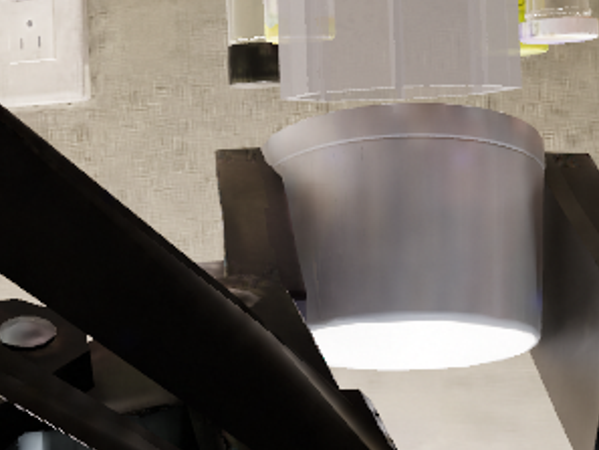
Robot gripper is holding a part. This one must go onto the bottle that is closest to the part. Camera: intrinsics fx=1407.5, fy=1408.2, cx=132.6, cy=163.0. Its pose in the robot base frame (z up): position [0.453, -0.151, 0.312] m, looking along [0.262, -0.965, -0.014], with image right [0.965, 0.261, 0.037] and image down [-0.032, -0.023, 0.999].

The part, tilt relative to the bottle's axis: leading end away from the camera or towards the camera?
away
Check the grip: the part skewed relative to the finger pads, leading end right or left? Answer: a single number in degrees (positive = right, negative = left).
0.2
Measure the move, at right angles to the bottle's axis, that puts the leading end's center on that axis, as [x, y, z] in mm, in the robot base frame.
[-0.9, 2.2, 0.0]
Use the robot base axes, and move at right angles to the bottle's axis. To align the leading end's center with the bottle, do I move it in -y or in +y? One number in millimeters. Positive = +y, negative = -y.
2.2
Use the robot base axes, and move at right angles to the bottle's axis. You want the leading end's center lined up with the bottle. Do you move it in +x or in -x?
-x
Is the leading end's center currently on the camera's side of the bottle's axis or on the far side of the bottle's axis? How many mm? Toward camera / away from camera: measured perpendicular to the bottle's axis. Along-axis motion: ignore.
Unclear from this view: somewhere between 4.0 mm to the camera's side and 14.0 mm to the far side. I'd look again from closer, or from another side.
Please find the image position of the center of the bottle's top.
[398, 93]
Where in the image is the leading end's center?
[399, 151]
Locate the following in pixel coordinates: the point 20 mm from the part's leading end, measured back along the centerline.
[406, 317]
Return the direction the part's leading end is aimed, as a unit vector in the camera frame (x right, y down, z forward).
[0.02, -0.95, 0.32]
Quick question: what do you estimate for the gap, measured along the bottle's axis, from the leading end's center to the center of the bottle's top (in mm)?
6.6 mm
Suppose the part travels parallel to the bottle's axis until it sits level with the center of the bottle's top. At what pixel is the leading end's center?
[396, 94]
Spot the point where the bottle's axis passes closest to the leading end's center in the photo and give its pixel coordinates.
[400, 150]
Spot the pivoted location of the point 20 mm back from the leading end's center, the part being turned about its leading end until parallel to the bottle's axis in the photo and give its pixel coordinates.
[405, 320]
